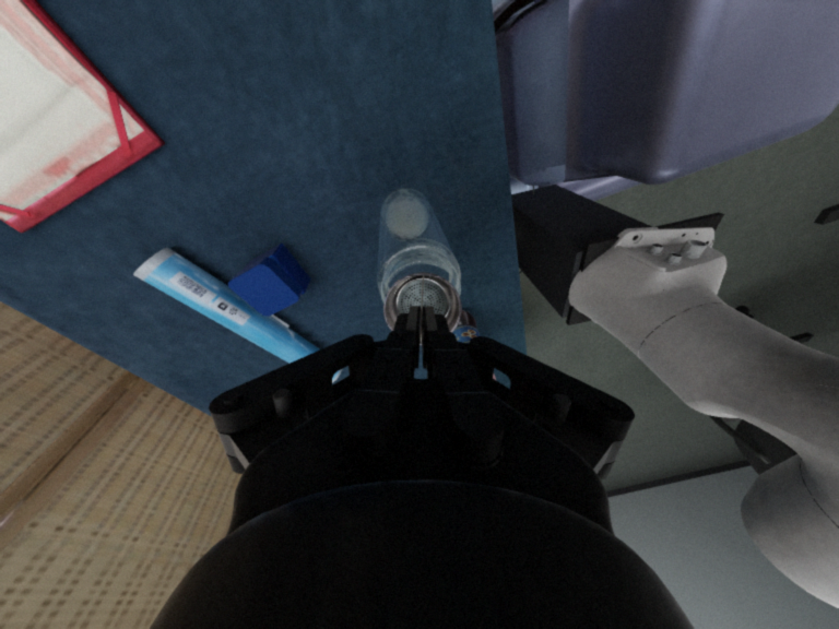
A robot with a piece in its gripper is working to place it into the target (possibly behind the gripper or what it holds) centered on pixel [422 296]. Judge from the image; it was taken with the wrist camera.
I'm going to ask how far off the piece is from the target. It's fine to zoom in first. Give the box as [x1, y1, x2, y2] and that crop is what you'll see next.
[340, 240, 490, 390]
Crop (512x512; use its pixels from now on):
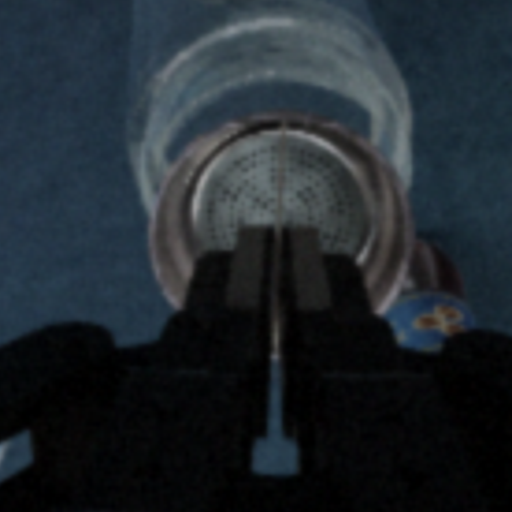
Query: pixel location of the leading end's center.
(280, 217)
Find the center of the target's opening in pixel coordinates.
(279, 191)
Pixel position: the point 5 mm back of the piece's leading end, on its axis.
(280, 225)
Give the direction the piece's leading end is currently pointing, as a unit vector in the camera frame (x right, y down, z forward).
[0.00, -0.38, 0.92]
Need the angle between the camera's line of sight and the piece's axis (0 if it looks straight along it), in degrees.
20
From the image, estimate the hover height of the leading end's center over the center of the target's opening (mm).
9
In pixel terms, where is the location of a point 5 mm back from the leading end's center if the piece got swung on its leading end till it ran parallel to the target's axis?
(283, 231)
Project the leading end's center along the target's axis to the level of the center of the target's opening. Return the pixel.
(275, 192)
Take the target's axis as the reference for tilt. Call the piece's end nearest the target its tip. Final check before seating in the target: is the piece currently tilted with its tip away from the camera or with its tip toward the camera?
It is tilted with its tip 17° away from the camera.
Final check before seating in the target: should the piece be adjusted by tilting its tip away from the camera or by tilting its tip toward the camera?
It should be adjusted by tilting its tip 17° toward the camera.
